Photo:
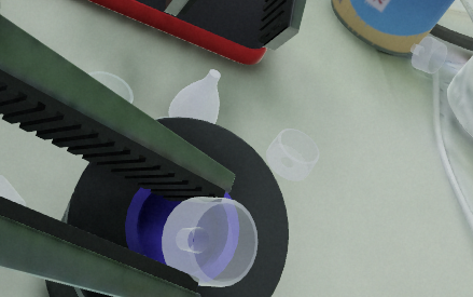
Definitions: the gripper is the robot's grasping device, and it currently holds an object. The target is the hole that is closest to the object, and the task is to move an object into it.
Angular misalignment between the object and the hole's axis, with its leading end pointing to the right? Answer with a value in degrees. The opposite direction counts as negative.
-19
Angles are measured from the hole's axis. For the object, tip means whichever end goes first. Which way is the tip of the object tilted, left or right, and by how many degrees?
Left, 19 degrees
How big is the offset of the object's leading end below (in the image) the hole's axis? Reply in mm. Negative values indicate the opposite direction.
4.0
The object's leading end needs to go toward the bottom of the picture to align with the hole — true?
no
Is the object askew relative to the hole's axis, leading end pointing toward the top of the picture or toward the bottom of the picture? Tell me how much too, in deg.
up, 6°
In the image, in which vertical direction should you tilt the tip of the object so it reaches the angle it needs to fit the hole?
Down
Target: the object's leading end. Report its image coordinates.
(184, 239)
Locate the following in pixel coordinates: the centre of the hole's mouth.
(183, 226)
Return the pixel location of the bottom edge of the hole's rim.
(182, 275)
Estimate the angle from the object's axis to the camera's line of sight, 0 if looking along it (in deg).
32°
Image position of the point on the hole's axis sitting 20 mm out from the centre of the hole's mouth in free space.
(202, 217)
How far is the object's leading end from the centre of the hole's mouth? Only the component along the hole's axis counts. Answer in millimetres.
Unclear when looking along the axis: about 4 to 22 mm. A side view would help.
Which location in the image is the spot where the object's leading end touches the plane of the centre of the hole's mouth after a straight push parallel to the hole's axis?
(176, 242)
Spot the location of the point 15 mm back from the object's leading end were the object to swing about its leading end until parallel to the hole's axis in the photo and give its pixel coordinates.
(200, 233)
